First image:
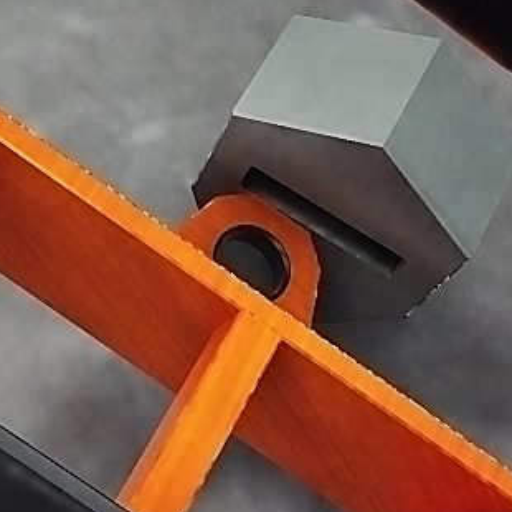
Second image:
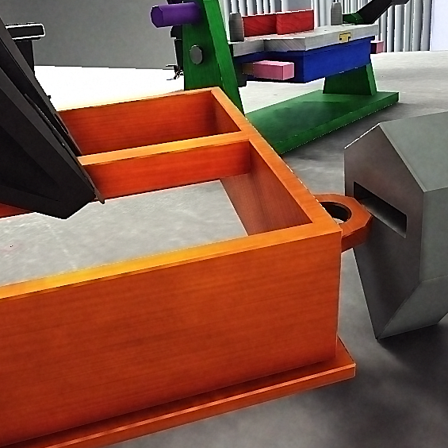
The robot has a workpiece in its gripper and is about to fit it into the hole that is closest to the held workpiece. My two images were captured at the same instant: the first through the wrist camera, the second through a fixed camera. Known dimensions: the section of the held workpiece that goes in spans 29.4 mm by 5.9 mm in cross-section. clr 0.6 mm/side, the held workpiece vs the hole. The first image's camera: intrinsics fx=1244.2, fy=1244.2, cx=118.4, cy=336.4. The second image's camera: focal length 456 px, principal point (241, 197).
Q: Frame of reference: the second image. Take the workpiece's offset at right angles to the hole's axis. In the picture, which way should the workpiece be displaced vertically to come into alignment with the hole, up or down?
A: Up
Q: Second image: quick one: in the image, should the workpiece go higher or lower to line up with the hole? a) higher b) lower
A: a
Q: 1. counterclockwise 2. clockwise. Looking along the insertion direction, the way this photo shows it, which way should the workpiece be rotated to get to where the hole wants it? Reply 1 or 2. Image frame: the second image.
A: 1
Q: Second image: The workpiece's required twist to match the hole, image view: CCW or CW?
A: CCW
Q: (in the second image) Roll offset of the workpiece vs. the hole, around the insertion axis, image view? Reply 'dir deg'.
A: cw 7
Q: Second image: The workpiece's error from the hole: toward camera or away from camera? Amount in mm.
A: Away from camera, 8.3 mm.
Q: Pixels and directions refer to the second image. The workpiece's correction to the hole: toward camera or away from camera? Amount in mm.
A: Toward camera, 8.3 mm.
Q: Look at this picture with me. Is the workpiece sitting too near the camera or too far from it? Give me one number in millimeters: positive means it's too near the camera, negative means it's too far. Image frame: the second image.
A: -8.3 mm
